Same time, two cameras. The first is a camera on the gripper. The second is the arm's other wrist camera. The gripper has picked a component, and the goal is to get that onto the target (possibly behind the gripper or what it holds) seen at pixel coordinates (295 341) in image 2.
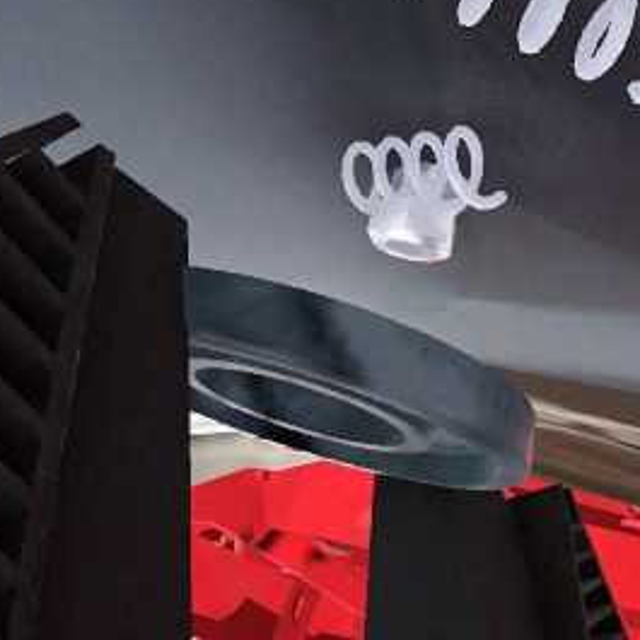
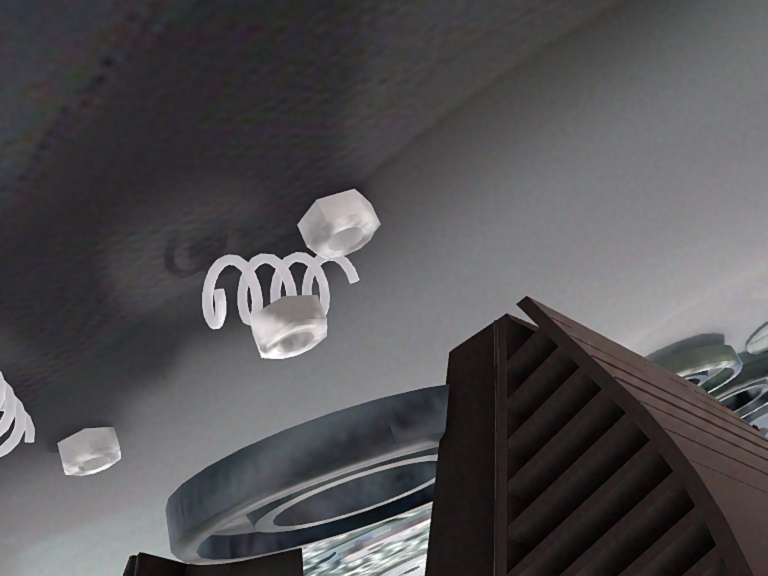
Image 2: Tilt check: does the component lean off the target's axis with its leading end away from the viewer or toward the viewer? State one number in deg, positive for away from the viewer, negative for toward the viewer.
-4
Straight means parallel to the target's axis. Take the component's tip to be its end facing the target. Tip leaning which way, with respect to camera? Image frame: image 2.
Toward the camera.
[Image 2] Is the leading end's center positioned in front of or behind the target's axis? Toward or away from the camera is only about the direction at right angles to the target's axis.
Behind
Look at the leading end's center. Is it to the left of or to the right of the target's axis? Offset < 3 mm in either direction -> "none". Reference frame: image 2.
none
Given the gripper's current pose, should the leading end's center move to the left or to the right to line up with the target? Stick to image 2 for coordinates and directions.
Left
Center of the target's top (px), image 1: (409, 249)
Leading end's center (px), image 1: (314, 362)
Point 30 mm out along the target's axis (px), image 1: (346, 533)
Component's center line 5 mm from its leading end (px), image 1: (299, 409)
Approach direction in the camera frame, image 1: [0.22, -0.90, 0.38]
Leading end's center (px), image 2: (349, 457)
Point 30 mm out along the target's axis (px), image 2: (385, 564)
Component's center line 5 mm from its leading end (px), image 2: (361, 494)
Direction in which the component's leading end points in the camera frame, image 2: [-0.31, -0.88, 0.37]
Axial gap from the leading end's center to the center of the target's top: 14.7 mm
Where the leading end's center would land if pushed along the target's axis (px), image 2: (309, 359)
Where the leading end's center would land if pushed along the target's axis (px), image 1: (347, 233)
